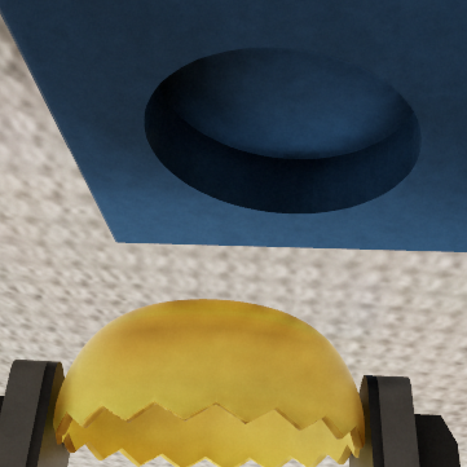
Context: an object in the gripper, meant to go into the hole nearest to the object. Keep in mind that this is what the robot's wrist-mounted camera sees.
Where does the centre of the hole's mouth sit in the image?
(281, 141)

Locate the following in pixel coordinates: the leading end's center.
(215, 321)

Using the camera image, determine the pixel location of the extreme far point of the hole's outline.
(270, 212)

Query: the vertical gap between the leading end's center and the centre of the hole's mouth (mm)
35.0 mm

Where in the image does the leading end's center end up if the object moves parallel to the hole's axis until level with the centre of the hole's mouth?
(237, 137)

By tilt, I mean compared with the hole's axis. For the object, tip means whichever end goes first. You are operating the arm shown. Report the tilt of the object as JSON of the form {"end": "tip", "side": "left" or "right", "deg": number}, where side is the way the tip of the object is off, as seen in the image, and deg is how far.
{"end": "tip", "side": "left", "deg": 4}

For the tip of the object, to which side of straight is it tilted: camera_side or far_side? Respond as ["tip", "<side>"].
["tip", "camera_side"]

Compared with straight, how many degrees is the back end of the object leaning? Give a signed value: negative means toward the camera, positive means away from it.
+7°
